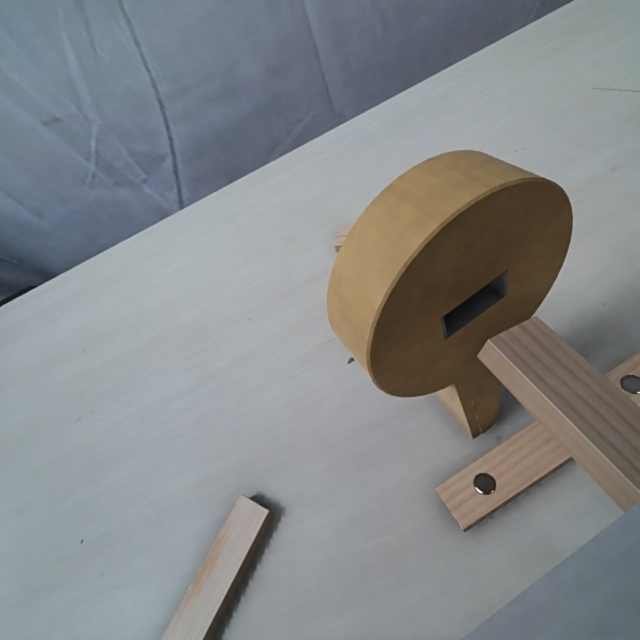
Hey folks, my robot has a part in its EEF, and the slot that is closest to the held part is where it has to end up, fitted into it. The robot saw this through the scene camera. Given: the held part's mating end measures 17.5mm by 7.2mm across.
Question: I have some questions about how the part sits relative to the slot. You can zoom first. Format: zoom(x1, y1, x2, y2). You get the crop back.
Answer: zoom(310, 180, 640, 510)
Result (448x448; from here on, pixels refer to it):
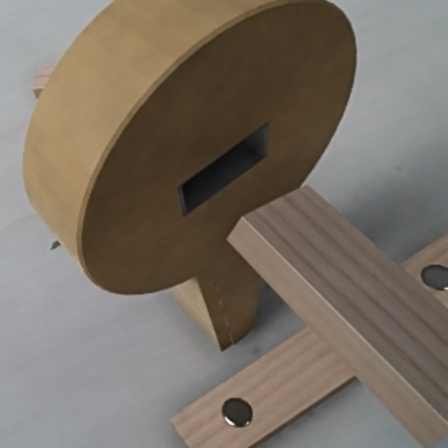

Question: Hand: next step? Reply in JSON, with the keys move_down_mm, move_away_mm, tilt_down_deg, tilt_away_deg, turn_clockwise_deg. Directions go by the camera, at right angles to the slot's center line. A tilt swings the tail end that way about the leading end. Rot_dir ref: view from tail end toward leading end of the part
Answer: {"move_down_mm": -1.1, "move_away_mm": -1.8, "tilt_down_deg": -6, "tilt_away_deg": -8, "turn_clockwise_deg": -23}

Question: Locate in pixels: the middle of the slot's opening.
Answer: (224, 170)

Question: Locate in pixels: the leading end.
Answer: (266, 211)

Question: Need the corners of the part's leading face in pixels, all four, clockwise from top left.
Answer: (241, 215), (307, 183), (289, 207), (225, 239)

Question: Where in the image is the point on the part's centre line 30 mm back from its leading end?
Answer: (406, 346)

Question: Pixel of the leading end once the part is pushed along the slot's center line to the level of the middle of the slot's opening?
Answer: (224, 177)

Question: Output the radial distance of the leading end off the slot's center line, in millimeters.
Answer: 2.1 mm
